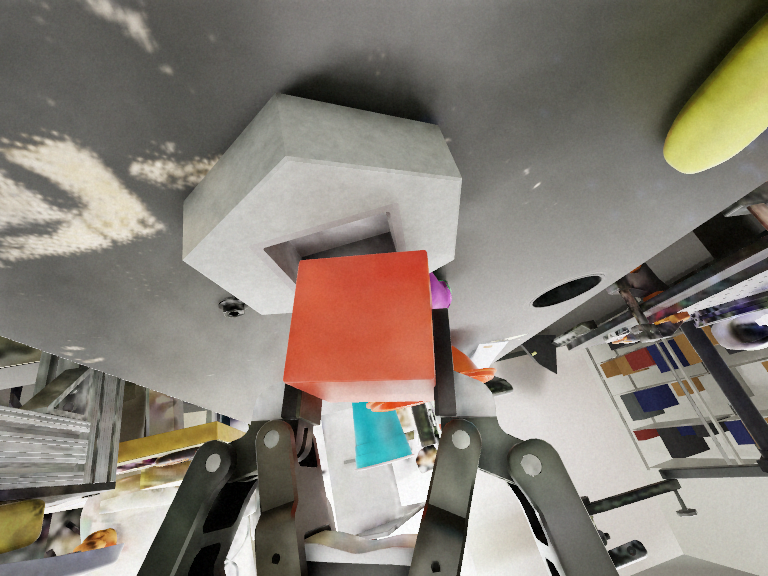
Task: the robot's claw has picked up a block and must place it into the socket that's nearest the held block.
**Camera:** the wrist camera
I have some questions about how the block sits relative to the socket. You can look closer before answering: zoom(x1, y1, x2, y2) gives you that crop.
zoom(260, 180, 580, 500)
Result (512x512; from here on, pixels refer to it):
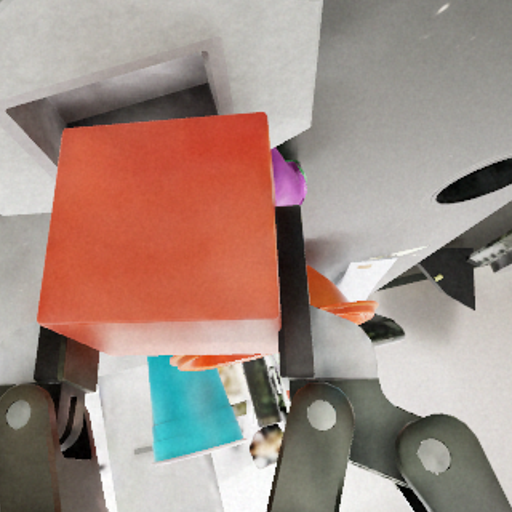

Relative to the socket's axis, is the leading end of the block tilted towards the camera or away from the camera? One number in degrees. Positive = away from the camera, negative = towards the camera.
1

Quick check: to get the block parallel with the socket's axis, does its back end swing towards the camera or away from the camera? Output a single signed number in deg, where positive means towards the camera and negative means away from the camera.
-1

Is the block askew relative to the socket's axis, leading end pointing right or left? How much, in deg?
right, 14°

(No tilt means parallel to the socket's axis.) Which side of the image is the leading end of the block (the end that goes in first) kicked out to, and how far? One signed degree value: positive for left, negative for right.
-14°

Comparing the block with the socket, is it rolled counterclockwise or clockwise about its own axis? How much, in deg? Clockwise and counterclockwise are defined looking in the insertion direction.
counterclockwise, 1°
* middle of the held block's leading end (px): (181, 165)
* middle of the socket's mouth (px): (131, 129)
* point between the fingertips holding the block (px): (182, 219)
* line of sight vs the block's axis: 63°
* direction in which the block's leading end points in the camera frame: [0.01, -0.90, 0.44]
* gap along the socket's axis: 13.8 mm
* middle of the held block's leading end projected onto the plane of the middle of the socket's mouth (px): (170, 120)
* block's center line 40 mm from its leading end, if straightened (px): (220, 317)
